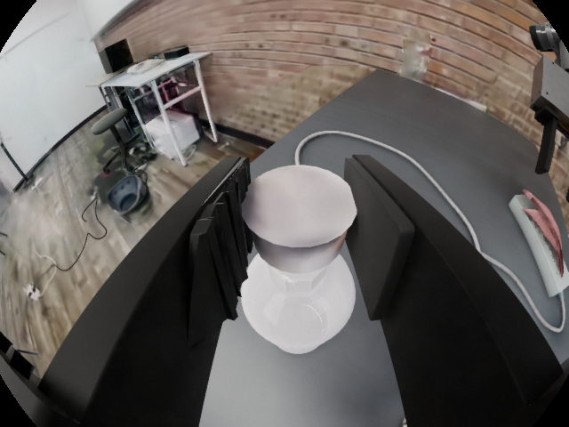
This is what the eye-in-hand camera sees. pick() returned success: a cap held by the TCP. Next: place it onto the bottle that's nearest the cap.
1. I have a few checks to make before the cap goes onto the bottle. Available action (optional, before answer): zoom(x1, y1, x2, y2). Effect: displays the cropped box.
zoom(210, 170, 360, 320)
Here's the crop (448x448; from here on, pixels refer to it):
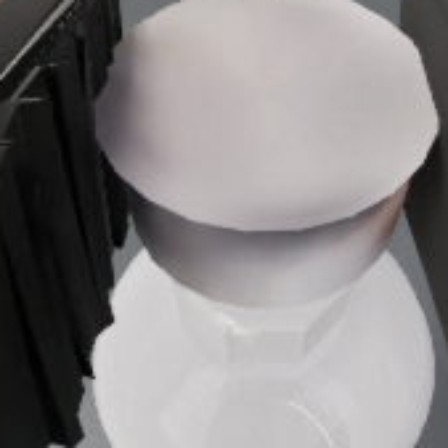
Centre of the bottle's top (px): (262, 247)
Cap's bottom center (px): (265, 189)
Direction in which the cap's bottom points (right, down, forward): [0.04, 0.68, 0.73]
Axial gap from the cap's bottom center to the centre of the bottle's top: 15 mm
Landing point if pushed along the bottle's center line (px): (265, 248)
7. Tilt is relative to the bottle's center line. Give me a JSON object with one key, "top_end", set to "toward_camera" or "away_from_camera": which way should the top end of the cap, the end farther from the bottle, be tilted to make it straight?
{"top_end": "toward_camera"}
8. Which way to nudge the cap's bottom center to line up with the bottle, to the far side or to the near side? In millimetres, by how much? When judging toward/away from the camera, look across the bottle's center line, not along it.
0 mm
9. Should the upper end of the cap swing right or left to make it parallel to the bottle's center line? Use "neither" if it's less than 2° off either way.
neither
